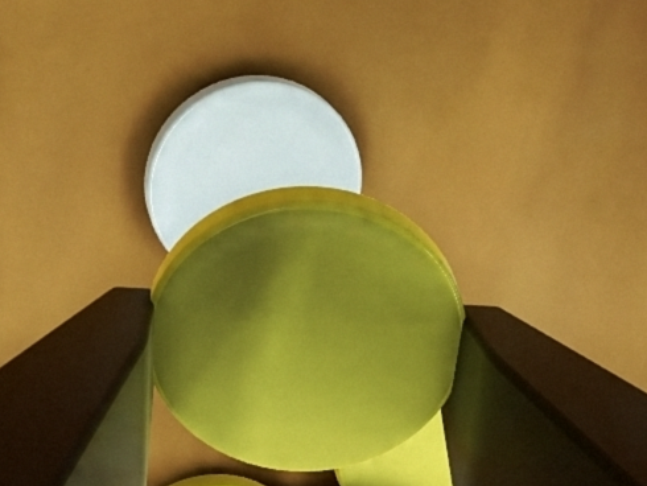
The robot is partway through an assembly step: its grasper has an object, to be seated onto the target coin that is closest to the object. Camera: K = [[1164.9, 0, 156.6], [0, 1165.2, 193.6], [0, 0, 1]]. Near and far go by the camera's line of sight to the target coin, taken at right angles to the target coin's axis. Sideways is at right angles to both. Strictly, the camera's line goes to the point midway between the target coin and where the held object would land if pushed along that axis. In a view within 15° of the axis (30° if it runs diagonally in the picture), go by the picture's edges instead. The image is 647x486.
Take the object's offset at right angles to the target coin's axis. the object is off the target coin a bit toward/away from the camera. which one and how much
toward, 5 mm

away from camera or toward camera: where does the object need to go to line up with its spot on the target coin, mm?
away from camera, 5 mm

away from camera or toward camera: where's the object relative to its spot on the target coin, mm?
toward camera, 5 mm

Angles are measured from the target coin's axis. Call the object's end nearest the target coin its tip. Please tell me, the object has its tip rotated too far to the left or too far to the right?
Too far to the right.

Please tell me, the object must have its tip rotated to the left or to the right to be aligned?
To the left.

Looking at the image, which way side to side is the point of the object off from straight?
Right

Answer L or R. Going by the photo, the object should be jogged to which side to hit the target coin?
R

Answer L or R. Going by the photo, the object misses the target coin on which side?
L
